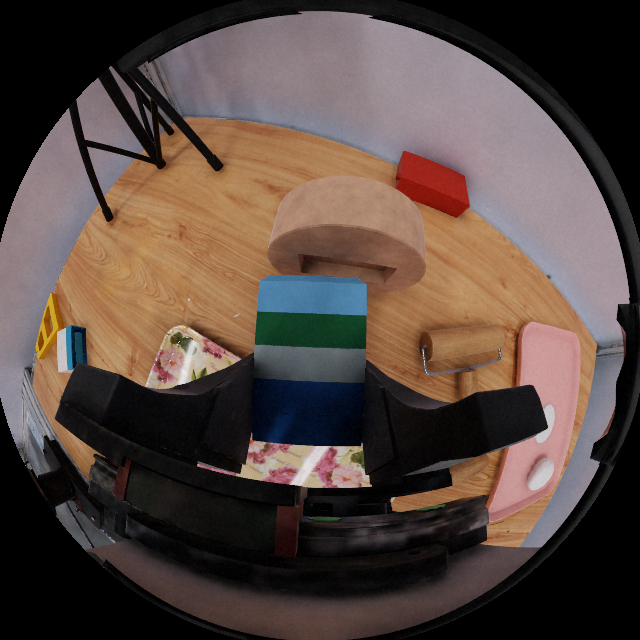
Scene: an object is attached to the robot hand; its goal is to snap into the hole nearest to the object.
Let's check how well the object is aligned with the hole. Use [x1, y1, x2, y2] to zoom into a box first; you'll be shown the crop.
[150, 180, 480, 510]
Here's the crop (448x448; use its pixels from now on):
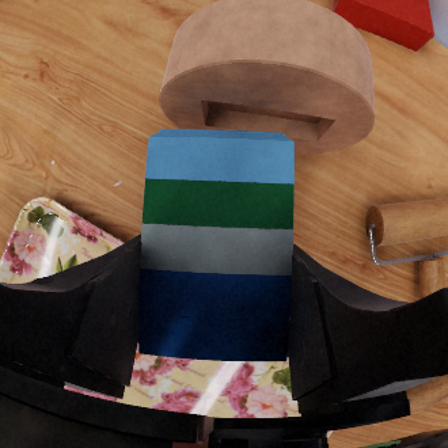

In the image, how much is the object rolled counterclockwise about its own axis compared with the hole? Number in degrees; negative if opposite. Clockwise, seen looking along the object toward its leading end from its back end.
1

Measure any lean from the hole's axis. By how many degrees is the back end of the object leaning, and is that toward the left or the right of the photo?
5°, toward the right.

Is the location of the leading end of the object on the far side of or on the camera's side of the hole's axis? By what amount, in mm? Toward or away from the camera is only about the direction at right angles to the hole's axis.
camera's side, 6.2 mm

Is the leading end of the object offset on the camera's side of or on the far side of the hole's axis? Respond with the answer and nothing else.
camera's side
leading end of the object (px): (222, 139)
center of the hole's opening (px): (265, 122)
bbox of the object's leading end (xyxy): [156, 128, 288, 150]
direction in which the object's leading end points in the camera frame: [0.04, -0.99, 0.17]

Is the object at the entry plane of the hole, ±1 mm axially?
no
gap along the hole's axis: 14.7 mm
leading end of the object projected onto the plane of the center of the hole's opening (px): (226, 112)
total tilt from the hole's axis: 5°
